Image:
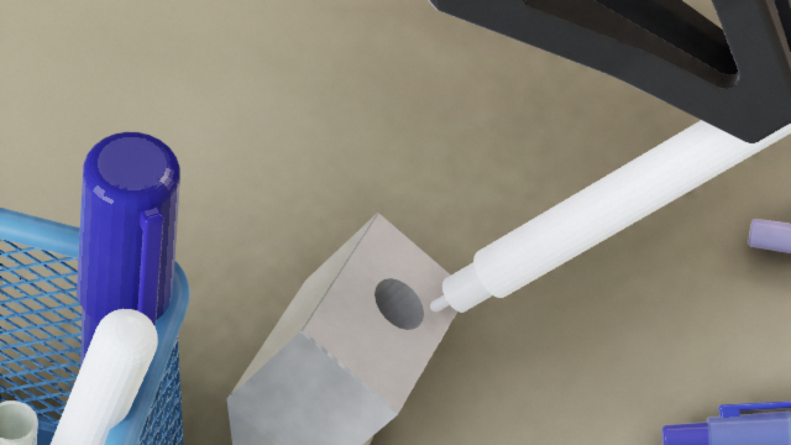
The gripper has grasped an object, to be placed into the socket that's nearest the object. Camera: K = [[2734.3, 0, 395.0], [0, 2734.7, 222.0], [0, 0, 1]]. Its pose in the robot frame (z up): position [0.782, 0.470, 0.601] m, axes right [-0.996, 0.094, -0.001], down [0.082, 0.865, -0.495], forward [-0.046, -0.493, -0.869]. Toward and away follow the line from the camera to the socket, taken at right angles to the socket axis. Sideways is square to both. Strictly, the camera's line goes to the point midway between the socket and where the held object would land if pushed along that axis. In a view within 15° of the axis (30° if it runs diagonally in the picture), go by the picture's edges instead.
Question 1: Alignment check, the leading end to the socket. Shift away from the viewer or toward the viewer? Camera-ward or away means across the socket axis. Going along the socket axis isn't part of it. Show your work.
Leading end at (431, 308), socket at (399, 304)
Gap along the axis ≈ 2.0 mm
Pushed straight in, it lands at (426, 313)
Its miss has a component of 14.3 px away from the viewer
Scale that way ≈ 2.95 px/mm
Offset = 14.3 / 2.95 = 4.8 mm
Answer: Toward
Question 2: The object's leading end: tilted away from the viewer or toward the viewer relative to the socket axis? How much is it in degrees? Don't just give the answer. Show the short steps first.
If it were straight, the object would be seen about 49° from end-on
It's seen about 59° from end-on
Its tail end leans 59 - 49 = 10° away from the viewer, so its leading end points toward the viewer
Answer: Toward, 10°
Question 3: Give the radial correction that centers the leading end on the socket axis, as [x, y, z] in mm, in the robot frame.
[6.1, -0.7, 4.1]
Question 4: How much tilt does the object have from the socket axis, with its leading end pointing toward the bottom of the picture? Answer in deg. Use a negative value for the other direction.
-10
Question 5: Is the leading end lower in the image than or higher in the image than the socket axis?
Lower
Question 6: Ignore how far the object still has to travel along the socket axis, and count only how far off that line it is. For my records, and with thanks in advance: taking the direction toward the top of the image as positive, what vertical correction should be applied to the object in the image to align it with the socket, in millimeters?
+5.6 mm
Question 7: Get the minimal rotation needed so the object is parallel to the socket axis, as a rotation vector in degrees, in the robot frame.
[0, 14, 1]
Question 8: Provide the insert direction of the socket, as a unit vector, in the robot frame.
[0.56, 0.07, -0.82]
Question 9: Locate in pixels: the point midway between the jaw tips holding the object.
(783, 112)
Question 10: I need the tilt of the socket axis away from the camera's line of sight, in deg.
48°
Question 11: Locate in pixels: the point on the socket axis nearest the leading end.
(404, 299)
